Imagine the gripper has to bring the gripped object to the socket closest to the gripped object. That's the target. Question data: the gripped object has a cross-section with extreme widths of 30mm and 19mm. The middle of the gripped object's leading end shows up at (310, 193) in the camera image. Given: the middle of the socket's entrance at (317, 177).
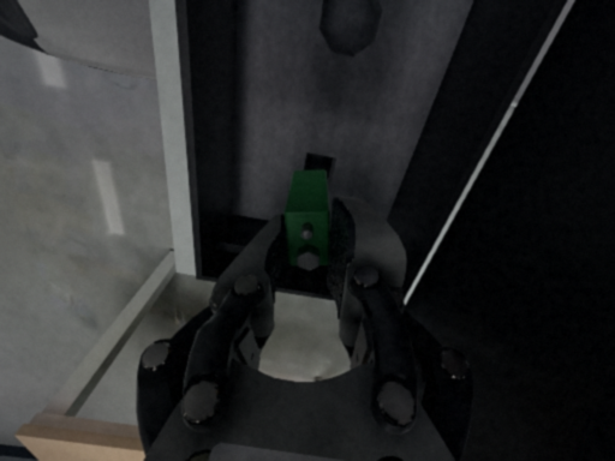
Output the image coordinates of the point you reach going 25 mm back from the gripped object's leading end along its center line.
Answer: (309, 213)

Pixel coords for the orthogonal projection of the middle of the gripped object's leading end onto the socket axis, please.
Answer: (316, 197)

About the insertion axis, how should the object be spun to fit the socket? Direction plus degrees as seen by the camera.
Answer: CW 12°

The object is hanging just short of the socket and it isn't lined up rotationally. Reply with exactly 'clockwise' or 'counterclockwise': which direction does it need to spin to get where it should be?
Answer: clockwise

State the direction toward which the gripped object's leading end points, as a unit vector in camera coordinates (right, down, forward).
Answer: [0.03, -0.54, 0.84]

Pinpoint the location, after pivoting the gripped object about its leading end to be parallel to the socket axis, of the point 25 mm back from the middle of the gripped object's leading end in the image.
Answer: (308, 213)

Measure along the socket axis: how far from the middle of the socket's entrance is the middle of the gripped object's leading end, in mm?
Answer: 34.5 mm

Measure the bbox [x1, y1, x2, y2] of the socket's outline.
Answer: [299, 152, 336, 199]

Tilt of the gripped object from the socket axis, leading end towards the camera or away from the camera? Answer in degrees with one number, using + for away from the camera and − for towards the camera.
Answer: 0

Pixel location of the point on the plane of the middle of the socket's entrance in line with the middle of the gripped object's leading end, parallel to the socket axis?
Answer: (312, 173)

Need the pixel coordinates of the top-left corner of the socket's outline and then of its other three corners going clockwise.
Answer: (306, 152), (336, 158), (326, 199), (299, 194)

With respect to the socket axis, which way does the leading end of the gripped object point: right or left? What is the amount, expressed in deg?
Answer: 1° left

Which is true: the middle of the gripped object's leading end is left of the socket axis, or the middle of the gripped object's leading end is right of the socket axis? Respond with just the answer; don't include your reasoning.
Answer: Left

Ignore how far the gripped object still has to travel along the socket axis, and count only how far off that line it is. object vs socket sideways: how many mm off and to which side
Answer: 3.9 mm, left

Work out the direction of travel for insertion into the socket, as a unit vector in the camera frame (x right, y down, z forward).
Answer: [0.04, -0.54, 0.84]
